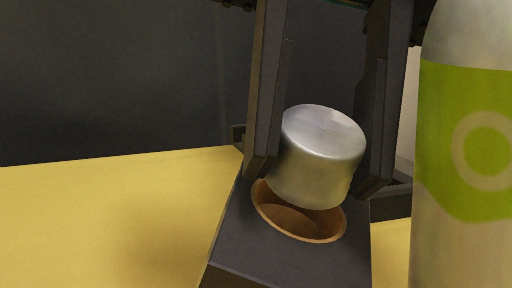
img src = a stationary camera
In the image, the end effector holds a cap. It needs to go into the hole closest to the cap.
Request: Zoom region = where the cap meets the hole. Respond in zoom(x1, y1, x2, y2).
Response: zoom(200, 100, 360, 260)
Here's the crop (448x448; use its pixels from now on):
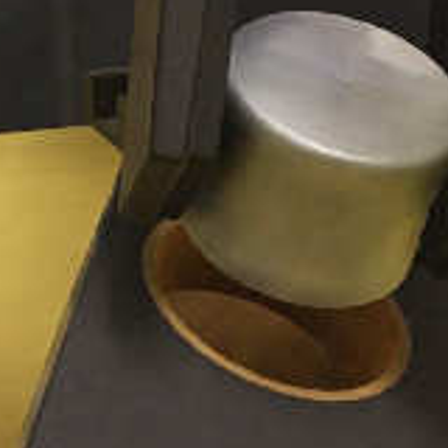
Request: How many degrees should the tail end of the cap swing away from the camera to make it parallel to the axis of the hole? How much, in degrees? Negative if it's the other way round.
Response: 6
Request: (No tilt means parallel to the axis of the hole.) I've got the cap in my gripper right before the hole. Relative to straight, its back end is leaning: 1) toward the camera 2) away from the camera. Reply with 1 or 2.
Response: 1
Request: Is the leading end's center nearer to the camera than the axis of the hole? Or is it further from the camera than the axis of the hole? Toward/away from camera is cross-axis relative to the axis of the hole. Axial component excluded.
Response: nearer
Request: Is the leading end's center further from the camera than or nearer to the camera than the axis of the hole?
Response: nearer
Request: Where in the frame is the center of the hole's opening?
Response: [277, 297]
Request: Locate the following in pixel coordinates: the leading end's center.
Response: [292, 229]
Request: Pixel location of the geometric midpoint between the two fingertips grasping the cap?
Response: [318, 217]
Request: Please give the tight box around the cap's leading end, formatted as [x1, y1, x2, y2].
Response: [175, 152, 408, 314]
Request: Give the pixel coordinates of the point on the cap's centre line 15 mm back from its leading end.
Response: [327, 131]
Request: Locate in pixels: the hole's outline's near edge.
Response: [244, 369]
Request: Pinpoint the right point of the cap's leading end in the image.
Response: [406, 275]
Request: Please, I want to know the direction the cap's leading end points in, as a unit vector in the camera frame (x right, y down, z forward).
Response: [-0.22, 0.78, 0.58]
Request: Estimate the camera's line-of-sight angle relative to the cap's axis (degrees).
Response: 52
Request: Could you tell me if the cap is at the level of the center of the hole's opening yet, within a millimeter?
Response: no
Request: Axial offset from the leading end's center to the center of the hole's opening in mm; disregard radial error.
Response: 11.1 mm
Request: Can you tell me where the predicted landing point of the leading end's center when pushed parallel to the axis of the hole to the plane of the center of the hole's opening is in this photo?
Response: [259, 298]
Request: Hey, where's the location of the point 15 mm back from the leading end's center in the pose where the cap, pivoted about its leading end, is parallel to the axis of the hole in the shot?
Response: [340, 128]
